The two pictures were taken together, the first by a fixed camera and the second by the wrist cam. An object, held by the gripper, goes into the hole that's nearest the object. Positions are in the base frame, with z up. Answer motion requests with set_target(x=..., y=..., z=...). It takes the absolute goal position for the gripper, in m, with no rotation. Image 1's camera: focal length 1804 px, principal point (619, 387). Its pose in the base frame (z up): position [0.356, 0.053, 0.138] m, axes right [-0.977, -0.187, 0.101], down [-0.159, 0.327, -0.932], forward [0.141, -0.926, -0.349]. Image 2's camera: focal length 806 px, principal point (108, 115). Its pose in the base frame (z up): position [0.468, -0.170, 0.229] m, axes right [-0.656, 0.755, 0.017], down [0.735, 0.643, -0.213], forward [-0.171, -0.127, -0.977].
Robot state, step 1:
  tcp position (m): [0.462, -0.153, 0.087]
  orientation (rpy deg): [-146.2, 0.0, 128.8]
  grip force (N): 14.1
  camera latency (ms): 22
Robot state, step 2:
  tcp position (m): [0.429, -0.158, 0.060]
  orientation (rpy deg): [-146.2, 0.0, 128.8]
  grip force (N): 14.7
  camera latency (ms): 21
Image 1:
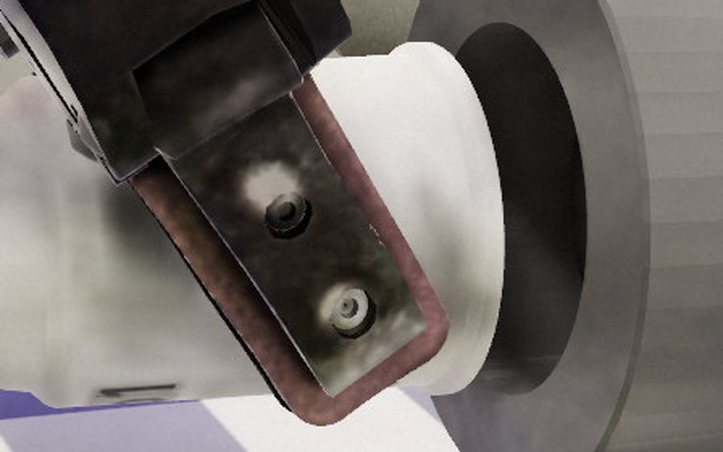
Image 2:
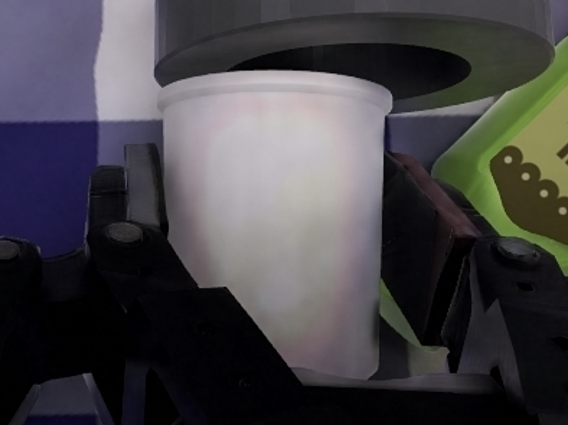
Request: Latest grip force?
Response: 14.7 N

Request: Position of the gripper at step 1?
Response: [0.462, -0.153, 0.087]
